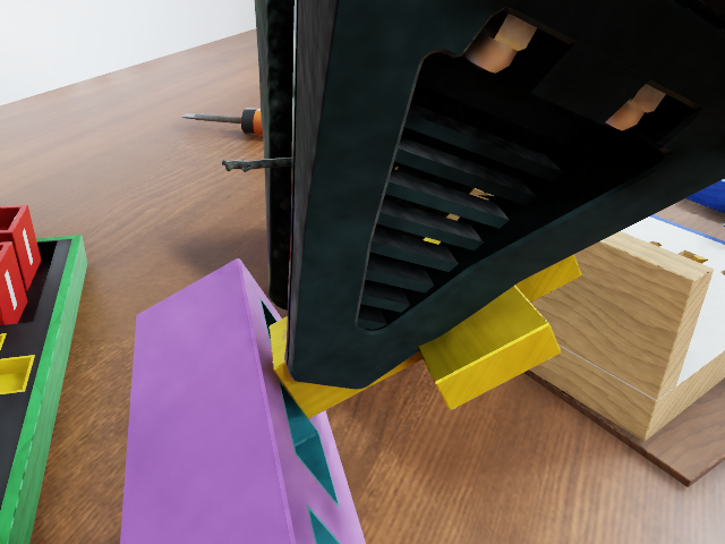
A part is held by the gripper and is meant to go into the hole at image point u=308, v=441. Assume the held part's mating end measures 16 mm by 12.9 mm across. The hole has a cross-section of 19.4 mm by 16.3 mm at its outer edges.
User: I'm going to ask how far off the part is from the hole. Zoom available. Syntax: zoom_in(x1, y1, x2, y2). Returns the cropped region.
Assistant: zoom_in(50, 164, 430, 544)
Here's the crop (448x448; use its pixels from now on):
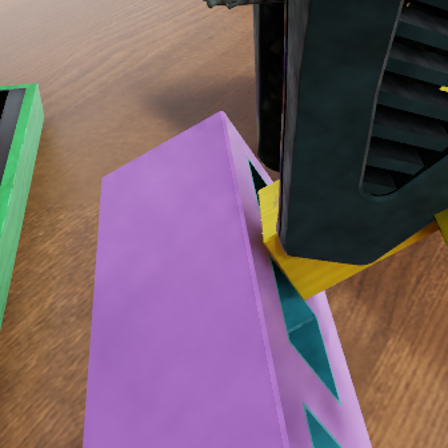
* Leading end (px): [279, 244]
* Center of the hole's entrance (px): [304, 327]
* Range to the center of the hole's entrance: 13.1 cm
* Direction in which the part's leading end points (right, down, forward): [-0.88, 0.47, 0.04]
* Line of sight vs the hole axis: 78°
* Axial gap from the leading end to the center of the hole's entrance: 3.0 mm
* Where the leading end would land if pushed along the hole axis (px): [263, 253]
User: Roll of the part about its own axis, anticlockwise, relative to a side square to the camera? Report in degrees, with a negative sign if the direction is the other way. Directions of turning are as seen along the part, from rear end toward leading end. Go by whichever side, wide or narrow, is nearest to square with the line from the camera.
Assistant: 31
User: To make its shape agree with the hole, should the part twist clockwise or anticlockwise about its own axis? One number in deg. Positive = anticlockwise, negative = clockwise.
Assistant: 7
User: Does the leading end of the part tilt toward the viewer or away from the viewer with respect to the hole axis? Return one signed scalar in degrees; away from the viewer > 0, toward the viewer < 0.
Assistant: 1
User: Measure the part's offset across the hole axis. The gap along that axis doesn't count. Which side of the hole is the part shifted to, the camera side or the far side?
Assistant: The camera side, 1.7 mm.
